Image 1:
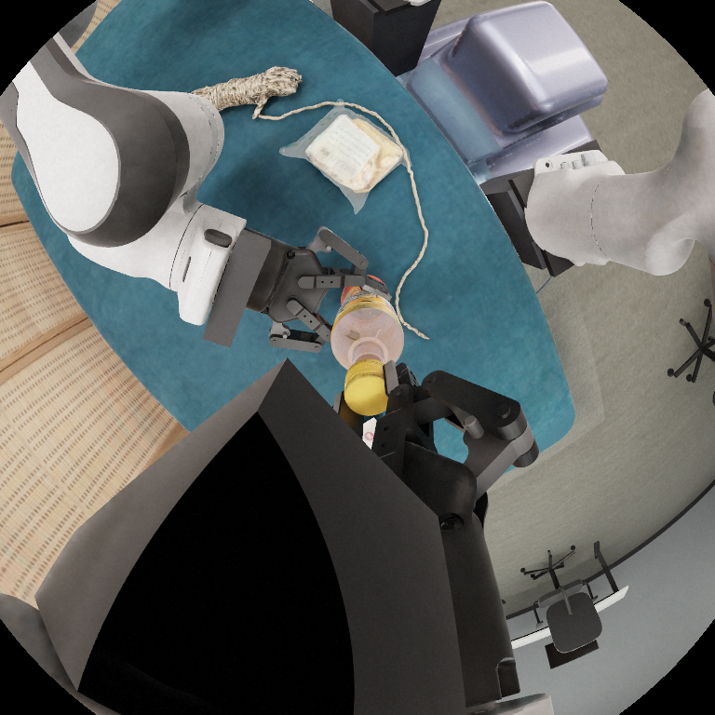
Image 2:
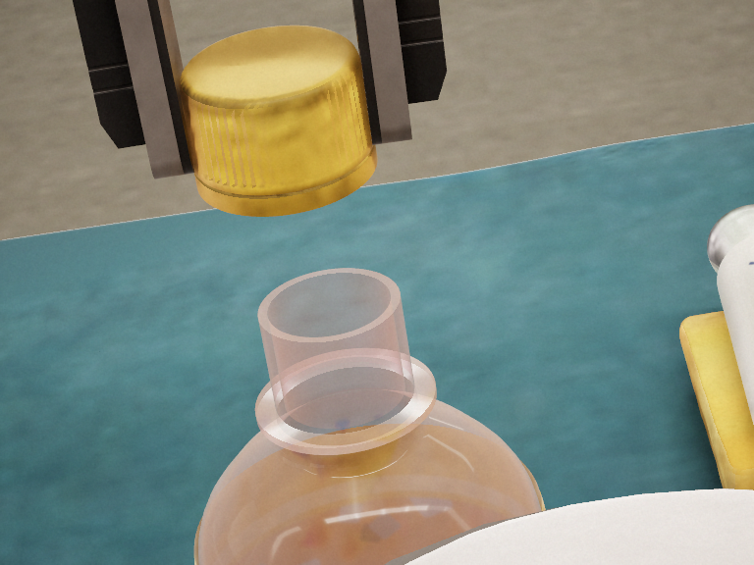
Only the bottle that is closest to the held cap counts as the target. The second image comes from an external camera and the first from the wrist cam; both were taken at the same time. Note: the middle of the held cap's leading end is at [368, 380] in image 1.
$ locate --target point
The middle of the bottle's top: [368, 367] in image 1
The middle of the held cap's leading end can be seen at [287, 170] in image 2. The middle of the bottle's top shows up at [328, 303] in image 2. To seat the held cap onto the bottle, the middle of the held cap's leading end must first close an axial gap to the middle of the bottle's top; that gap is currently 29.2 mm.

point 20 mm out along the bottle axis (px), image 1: [369, 380]
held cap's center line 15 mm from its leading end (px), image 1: [369, 391]
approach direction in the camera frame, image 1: [0.02, -0.43, 0.90]
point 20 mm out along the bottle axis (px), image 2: [312, 203]
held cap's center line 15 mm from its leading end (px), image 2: [272, 90]
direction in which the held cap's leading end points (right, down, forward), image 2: [0.14, 0.85, 0.51]
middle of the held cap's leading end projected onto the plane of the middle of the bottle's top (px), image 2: [312, 320]
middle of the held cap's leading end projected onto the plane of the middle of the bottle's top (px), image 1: [368, 360]
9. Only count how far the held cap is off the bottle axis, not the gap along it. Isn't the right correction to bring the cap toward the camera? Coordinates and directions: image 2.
No
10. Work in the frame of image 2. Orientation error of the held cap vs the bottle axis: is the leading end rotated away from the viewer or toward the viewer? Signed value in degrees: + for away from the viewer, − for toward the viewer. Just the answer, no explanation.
1
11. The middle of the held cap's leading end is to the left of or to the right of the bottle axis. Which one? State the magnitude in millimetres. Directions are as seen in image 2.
3.3 mm left
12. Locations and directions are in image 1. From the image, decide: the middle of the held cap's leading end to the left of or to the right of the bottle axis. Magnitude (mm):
0.1 mm left
